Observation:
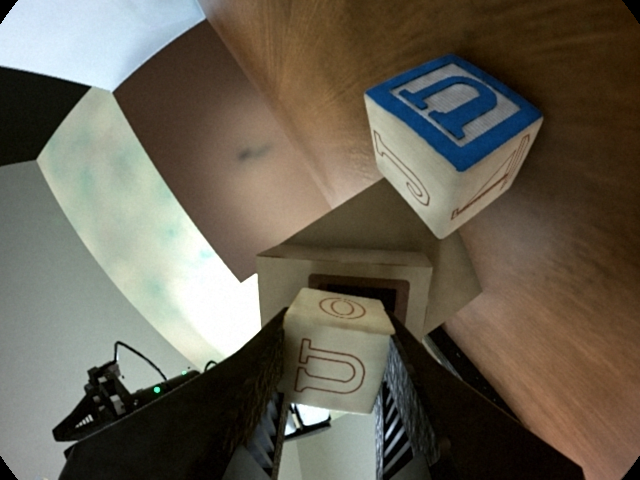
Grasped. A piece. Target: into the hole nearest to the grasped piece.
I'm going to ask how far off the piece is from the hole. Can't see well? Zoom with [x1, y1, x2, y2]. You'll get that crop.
[270, 220, 450, 400]
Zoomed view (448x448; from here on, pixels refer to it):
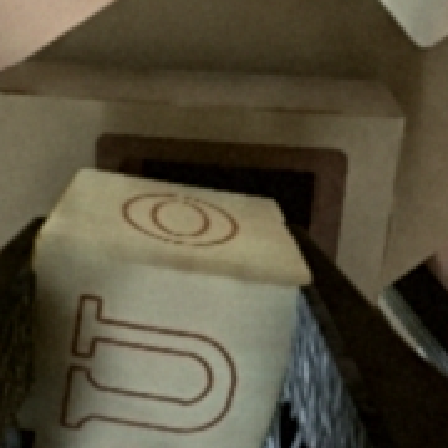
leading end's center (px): (161, 275)
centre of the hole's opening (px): (213, 257)
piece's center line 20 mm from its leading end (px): (156, 336)
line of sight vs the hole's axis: 28 deg
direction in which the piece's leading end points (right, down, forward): [0.09, -0.06, 0.99]
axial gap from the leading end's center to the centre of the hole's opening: 7.2 mm
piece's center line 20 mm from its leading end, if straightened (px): (130, 347)
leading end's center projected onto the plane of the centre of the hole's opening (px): (170, 254)

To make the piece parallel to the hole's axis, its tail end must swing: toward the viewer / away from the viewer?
away

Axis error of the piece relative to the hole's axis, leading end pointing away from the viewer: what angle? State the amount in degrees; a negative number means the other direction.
8

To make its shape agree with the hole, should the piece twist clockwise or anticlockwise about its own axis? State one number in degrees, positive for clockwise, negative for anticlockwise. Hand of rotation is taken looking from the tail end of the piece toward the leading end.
-8

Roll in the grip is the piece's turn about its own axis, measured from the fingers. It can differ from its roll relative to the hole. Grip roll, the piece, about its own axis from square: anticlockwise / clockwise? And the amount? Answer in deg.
clockwise, 7 deg

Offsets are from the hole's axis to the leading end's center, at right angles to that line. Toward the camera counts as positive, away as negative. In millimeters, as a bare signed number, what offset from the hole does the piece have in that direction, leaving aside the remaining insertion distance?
-2.0

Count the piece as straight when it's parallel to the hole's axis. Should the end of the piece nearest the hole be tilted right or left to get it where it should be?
right
